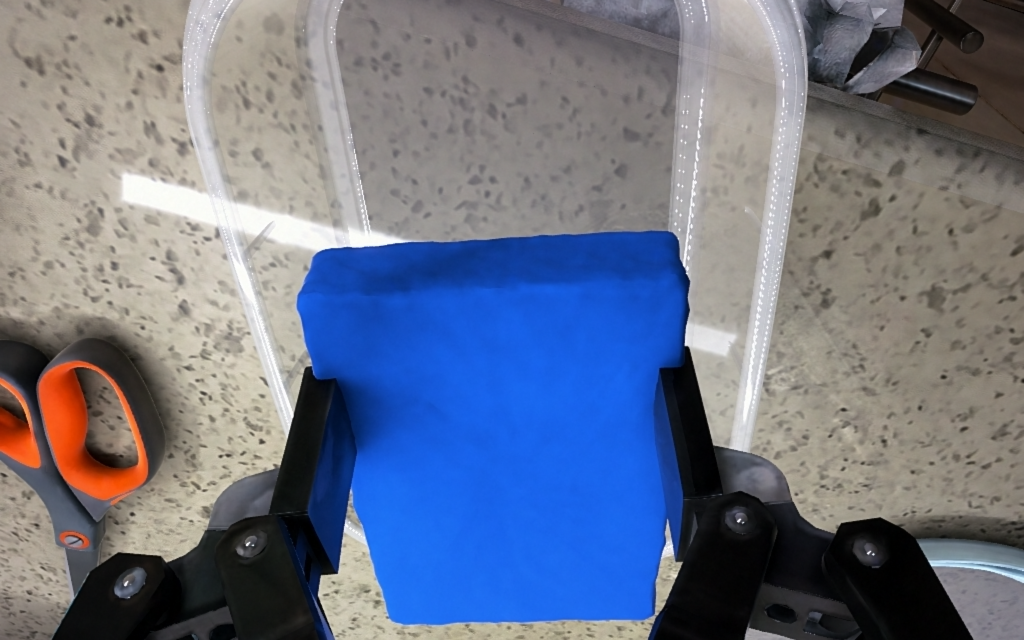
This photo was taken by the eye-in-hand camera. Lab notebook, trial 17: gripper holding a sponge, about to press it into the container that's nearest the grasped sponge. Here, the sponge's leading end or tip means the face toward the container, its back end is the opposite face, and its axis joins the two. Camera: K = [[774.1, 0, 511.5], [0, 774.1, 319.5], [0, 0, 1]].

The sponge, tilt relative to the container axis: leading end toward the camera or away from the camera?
toward
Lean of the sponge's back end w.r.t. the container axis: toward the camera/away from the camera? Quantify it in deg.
away, 1.8 deg
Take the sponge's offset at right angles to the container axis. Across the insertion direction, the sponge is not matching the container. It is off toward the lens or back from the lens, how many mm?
Back from the lens, 19.5 mm.
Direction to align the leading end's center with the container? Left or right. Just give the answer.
left
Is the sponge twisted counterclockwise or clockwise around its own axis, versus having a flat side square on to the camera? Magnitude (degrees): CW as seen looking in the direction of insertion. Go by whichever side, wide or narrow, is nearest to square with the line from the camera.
counterclockwise, 5.3 deg
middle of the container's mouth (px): (505, 332)
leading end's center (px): (510, 434)
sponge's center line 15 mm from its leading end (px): (508, 481)
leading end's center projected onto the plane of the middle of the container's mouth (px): (513, 393)
